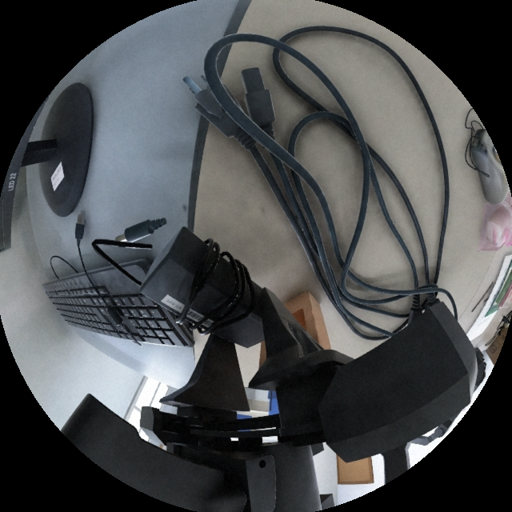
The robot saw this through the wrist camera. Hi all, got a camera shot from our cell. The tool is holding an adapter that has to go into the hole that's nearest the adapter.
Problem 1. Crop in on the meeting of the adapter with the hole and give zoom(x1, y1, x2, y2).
zoom(90, 170, 380, 460)
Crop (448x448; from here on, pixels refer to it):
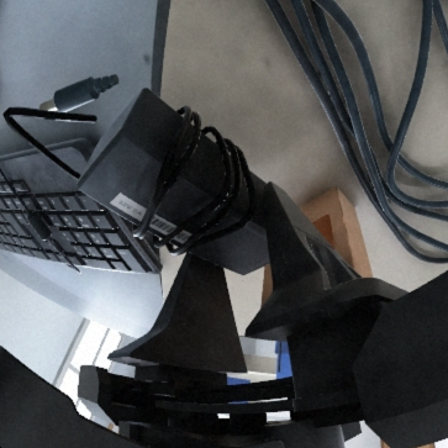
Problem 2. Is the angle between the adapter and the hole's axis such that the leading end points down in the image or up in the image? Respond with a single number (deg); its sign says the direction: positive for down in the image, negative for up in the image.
-7.1
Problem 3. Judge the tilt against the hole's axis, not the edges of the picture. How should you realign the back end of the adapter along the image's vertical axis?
Tilt it up
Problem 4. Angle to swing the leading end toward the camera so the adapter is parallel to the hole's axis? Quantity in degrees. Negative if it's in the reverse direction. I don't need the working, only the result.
+11.9
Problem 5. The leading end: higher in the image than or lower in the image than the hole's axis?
Lower
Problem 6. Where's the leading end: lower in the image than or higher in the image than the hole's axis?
Lower
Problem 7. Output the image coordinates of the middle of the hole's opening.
(302, 248)
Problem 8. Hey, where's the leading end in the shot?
(267, 239)
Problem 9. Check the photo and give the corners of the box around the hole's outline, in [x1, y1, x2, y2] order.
[273, 212, 336, 284]
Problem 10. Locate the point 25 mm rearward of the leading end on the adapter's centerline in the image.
(233, 219)
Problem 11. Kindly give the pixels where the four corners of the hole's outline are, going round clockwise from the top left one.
(275, 241), (329, 212), (336, 256), (273, 284)
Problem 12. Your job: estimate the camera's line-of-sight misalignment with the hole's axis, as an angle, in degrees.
50.7
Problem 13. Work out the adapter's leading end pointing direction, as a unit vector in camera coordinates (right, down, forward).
[0.65, 0.58, 0.49]
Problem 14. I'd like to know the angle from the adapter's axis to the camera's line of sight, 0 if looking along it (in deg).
46.0
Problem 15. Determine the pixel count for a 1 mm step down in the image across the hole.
1.8
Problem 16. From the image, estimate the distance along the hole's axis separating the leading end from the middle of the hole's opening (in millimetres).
22.7
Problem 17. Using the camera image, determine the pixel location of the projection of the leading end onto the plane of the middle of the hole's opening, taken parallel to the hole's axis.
(294, 260)
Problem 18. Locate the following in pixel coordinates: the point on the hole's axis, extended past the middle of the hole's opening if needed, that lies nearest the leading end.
(277, 226)
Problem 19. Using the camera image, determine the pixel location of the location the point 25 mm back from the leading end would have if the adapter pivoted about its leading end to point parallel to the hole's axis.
(234, 210)
